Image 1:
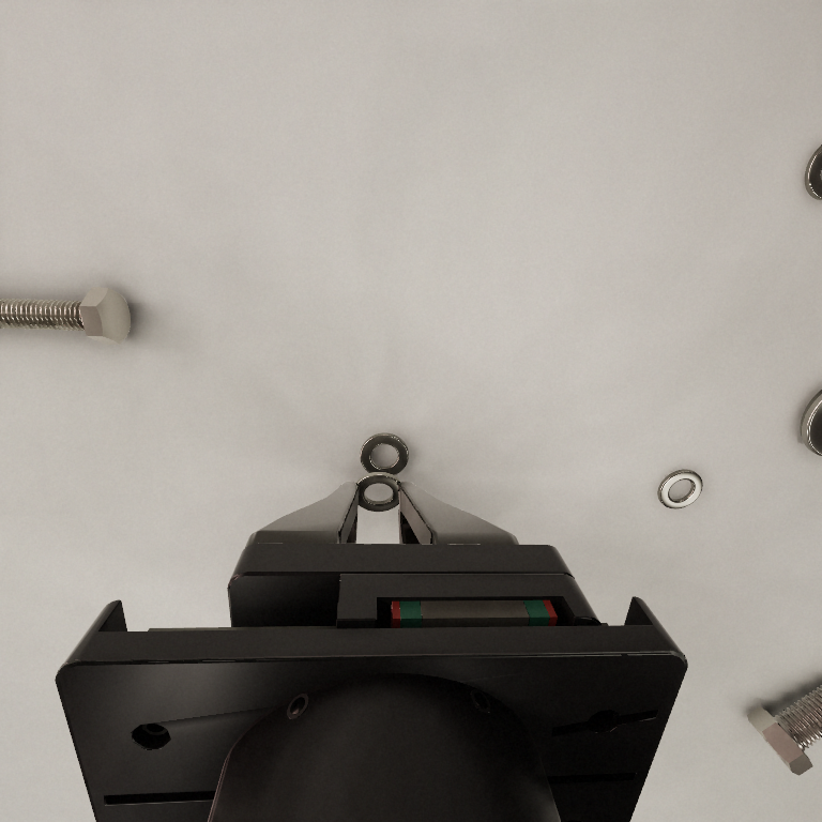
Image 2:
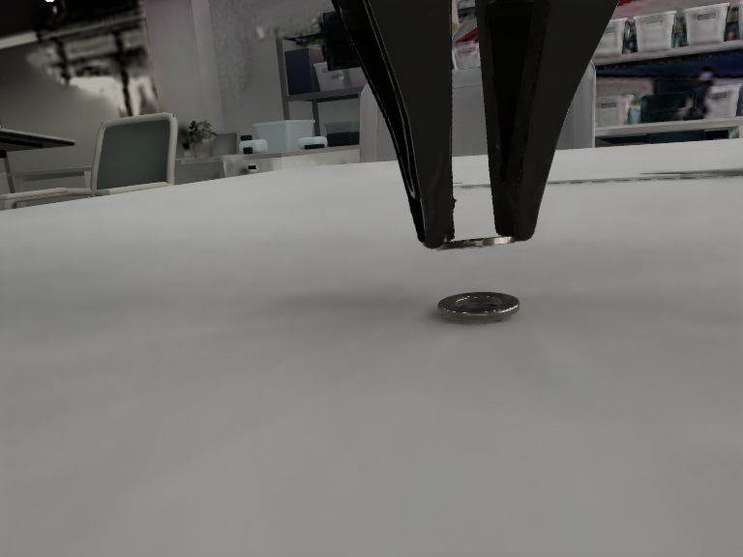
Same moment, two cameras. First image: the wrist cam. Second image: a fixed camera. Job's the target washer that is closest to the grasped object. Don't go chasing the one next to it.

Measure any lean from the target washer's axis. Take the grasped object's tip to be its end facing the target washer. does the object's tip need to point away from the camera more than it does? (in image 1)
yes
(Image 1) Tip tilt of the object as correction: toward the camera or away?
As correction, the tip should be tilted 12° away from the camera.
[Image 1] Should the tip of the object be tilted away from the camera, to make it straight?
Yes
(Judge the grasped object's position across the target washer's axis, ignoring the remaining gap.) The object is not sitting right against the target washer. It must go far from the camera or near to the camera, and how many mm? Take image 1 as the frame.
Near to the camera, by 8 mm.
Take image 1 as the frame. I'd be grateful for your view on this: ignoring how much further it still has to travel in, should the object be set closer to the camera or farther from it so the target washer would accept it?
closer
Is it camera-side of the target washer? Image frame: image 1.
No.
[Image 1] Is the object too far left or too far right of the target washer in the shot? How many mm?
Left, 3 mm
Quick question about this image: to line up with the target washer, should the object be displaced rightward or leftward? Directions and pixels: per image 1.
It should be displaced rightward.
